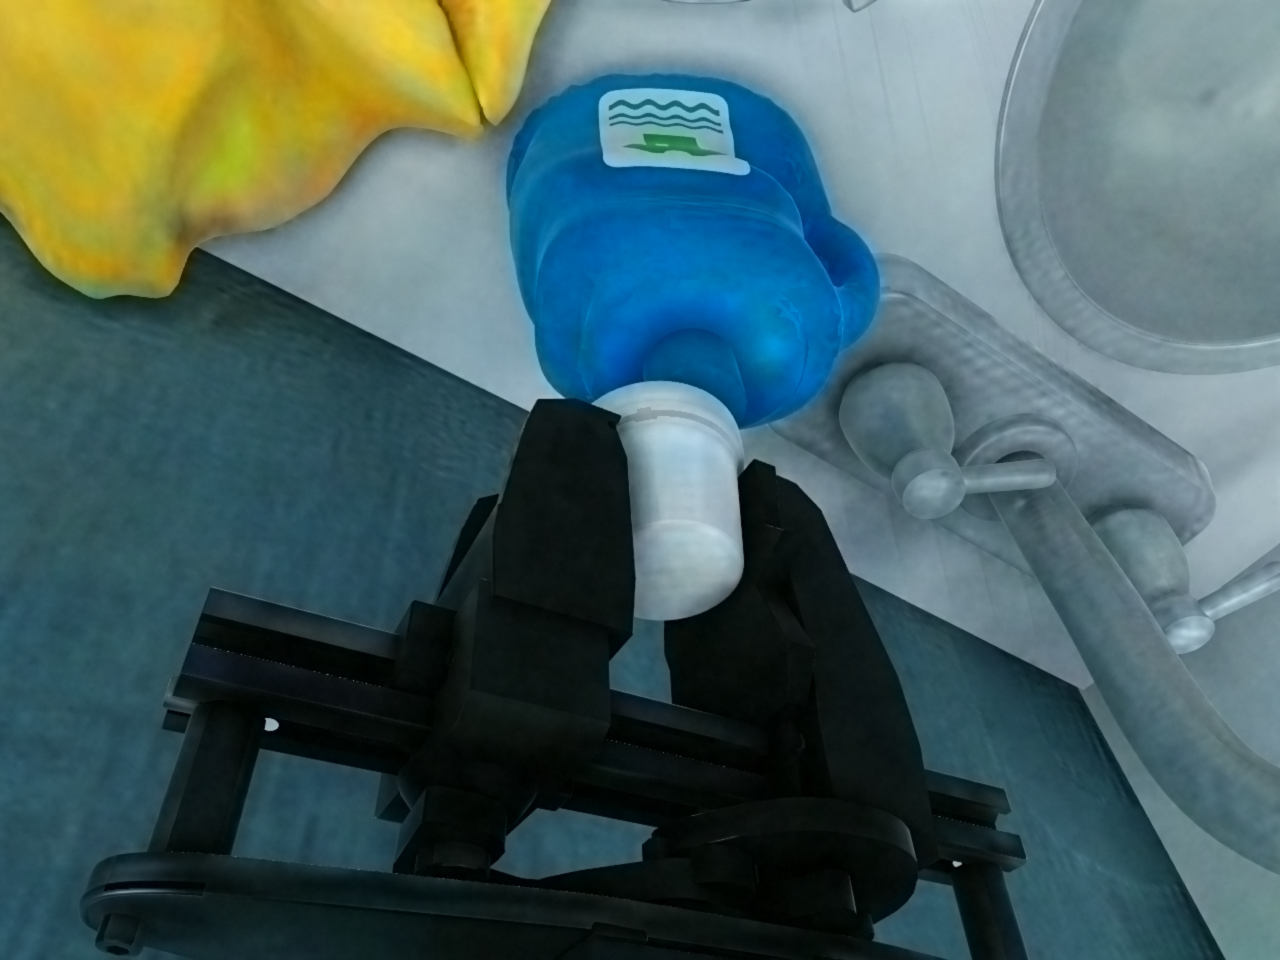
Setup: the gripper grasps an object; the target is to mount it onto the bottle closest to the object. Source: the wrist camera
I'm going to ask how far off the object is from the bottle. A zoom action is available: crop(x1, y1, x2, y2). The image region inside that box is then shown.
crop(480, 300, 830, 650)
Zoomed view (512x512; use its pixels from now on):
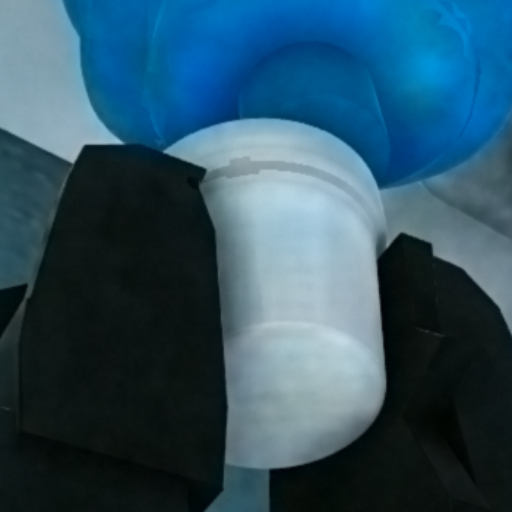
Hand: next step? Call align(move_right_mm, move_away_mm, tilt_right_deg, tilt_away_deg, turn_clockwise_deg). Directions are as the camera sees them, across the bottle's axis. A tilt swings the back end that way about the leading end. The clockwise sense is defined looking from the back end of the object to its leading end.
align(7.5, 2.7, 0, -7, 0)
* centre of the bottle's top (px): (318, 160)
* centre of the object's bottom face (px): (252, 216)
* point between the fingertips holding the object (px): (241, 266)
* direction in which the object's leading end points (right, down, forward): [-0.08, -0.69, 0.72]
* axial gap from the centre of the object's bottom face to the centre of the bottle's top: 0.0124 m
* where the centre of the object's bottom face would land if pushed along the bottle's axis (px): (245, 149)
